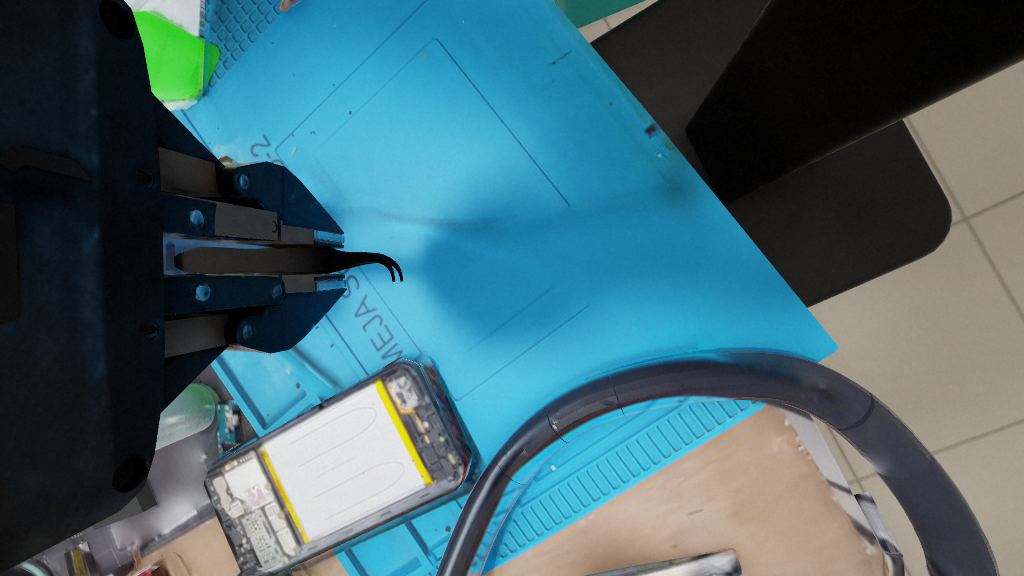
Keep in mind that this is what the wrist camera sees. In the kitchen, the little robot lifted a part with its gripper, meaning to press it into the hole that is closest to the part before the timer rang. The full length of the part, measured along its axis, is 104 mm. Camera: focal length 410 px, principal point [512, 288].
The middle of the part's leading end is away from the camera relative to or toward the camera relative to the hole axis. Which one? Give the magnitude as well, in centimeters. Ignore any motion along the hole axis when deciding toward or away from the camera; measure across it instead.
Away, 0.17 cm
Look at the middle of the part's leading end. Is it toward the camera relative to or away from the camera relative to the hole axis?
Away
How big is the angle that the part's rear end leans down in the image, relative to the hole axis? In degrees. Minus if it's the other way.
0
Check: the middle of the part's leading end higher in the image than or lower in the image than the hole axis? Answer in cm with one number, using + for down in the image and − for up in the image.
0.17
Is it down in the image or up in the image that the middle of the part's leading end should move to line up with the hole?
Up
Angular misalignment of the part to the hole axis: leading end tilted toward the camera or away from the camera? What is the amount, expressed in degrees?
Away, 4°
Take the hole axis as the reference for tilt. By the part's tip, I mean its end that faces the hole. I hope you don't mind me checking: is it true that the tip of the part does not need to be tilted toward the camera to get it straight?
No
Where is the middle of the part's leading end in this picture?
[176, 261]
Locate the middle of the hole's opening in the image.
[170, 257]
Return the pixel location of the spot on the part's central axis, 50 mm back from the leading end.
[273, 261]
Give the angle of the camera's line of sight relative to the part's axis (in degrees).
36°
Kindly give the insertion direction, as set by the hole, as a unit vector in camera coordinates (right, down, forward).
[-0.98, -0.01, 0.19]
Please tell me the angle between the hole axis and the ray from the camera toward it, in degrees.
39°
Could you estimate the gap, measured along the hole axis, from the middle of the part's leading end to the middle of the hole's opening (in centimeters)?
0.11 cm
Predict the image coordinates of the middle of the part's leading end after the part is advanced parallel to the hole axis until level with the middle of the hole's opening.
[174, 261]
